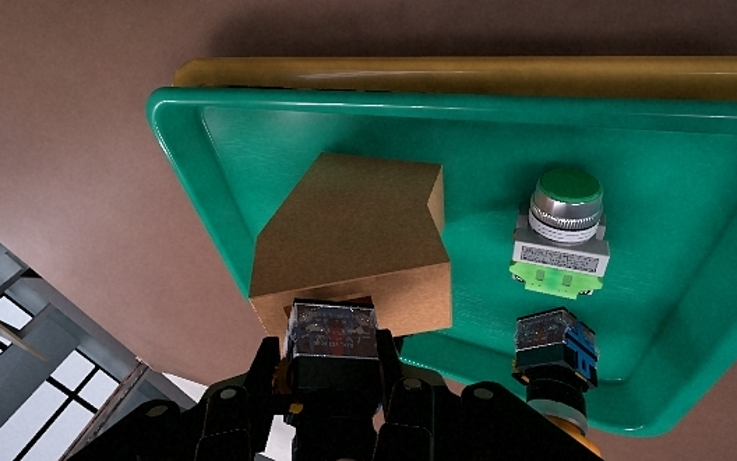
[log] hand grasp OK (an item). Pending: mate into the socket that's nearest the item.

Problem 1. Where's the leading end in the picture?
(328, 321)

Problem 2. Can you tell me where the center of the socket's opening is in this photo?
(332, 319)

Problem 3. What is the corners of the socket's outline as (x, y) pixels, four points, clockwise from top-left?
(282, 306), (369, 291), (378, 330), (299, 344)

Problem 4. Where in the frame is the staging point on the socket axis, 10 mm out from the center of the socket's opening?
(334, 339)

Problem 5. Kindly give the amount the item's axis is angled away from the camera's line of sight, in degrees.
56.0 degrees

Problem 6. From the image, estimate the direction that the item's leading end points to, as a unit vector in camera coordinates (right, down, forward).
[-0.06, -0.58, 0.81]

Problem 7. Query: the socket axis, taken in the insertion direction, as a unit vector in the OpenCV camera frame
[-0.06, -0.58, 0.81]

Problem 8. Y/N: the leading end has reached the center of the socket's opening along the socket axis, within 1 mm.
No

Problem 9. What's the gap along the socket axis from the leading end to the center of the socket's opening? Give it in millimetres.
4.2 mm

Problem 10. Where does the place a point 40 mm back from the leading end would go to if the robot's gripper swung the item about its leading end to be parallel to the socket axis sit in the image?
(334, 419)

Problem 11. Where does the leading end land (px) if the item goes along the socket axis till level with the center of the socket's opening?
(327, 312)

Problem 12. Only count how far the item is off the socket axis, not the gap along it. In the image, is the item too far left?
Yes

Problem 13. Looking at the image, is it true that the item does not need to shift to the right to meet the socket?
No

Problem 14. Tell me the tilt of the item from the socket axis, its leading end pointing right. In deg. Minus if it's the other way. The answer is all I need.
0.0

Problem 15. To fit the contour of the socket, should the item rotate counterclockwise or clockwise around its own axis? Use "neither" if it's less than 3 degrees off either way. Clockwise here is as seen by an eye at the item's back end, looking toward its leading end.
Counterclockwise

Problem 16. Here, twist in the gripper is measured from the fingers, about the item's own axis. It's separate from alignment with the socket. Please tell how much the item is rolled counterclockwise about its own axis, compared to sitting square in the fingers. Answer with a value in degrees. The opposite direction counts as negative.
-15.7

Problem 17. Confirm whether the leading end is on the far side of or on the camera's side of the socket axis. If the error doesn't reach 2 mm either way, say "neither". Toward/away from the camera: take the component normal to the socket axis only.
Camera's side

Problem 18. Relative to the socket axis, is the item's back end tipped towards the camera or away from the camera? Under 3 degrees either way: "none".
none

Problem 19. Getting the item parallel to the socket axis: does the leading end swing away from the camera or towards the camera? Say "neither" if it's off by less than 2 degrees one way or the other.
neither
